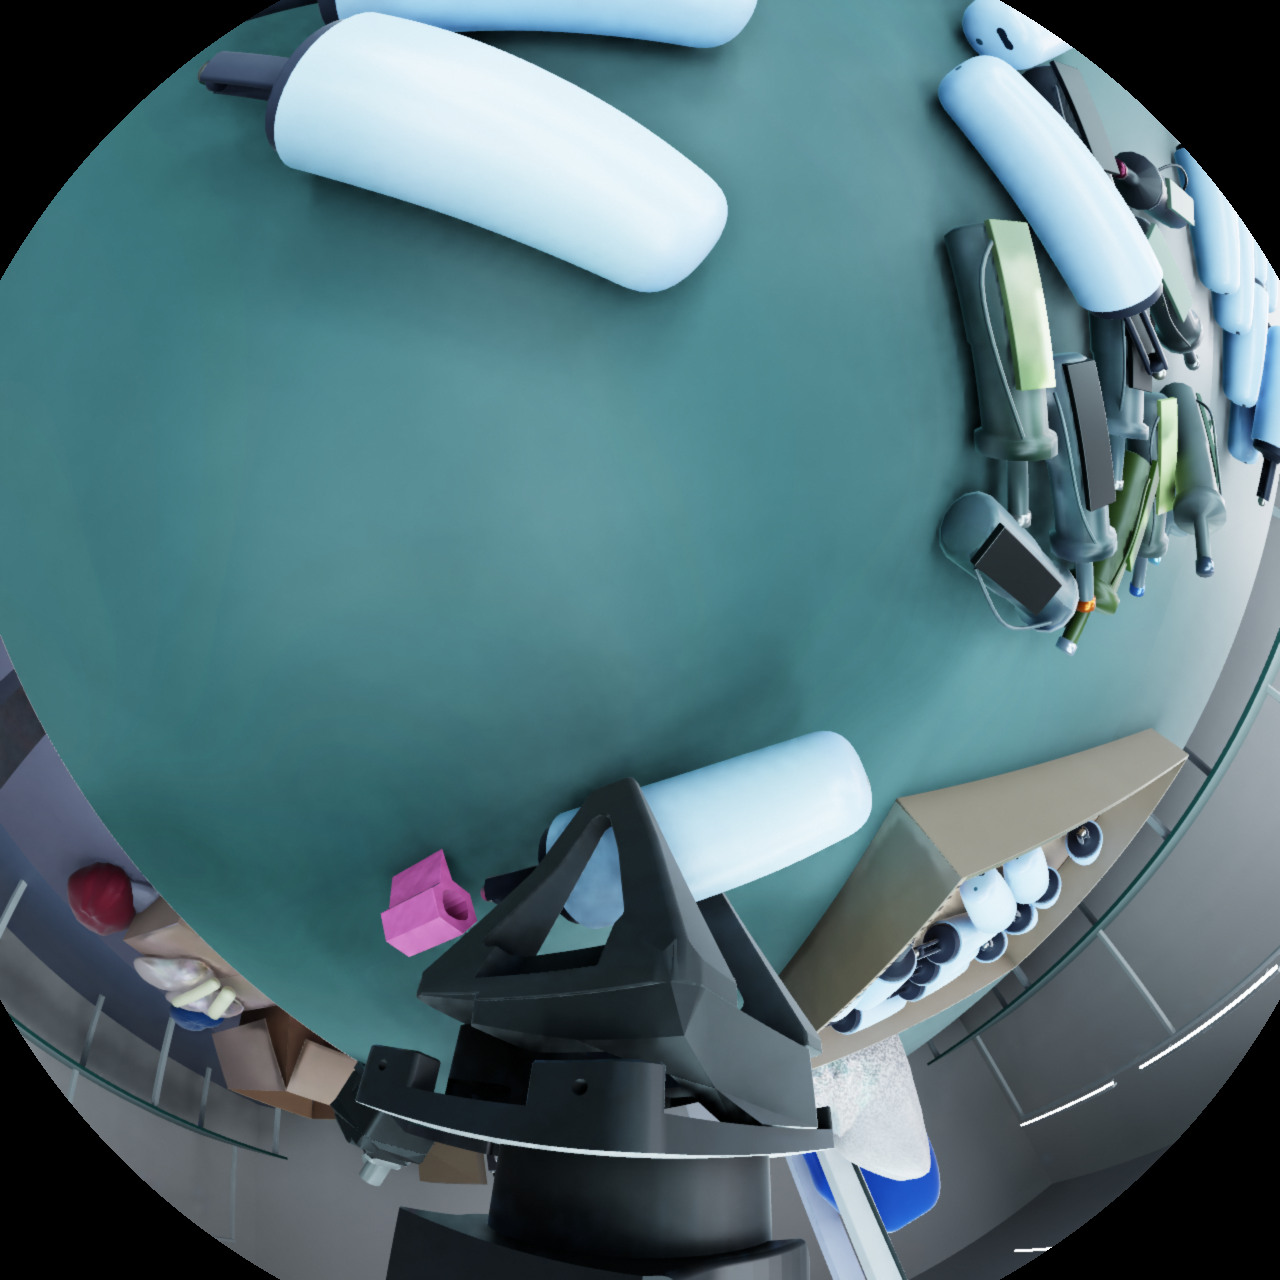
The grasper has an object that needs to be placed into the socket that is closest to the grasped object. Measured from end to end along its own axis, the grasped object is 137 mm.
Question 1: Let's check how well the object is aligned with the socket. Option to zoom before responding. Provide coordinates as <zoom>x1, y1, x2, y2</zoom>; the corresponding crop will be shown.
<zoom>420, 840, 520, 940</zoom>
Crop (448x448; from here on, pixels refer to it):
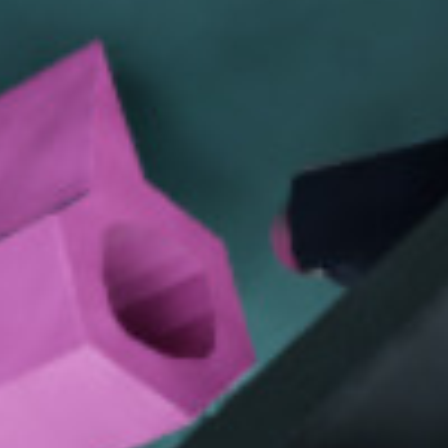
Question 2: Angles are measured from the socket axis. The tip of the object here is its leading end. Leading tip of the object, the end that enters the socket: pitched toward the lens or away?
Away
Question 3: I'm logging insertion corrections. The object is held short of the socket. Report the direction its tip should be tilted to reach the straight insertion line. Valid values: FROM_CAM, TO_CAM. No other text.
TO_CAM
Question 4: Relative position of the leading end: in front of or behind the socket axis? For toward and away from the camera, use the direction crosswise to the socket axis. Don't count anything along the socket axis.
behind
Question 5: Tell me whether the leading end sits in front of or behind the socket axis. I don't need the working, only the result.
behind
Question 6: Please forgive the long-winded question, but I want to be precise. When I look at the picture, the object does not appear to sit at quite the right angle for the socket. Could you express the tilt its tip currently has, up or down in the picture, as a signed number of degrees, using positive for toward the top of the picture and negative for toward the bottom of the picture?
+11°
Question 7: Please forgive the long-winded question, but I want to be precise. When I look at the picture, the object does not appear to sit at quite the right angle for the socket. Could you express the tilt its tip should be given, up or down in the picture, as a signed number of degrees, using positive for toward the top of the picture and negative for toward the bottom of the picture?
-11°
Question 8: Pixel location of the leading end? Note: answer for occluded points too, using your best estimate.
[283, 243]
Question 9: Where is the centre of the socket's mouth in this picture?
[158, 291]
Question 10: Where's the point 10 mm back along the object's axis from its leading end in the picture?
[373, 223]
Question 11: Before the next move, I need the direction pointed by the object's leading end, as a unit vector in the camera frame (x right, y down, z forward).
[-0.87, 0.42, 0.26]
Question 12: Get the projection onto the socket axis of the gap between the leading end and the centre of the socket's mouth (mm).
6.5
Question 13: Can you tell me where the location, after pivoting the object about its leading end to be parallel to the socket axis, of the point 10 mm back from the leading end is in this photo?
[370, 199]
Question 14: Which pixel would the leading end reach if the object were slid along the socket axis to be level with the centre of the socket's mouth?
[229, 270]
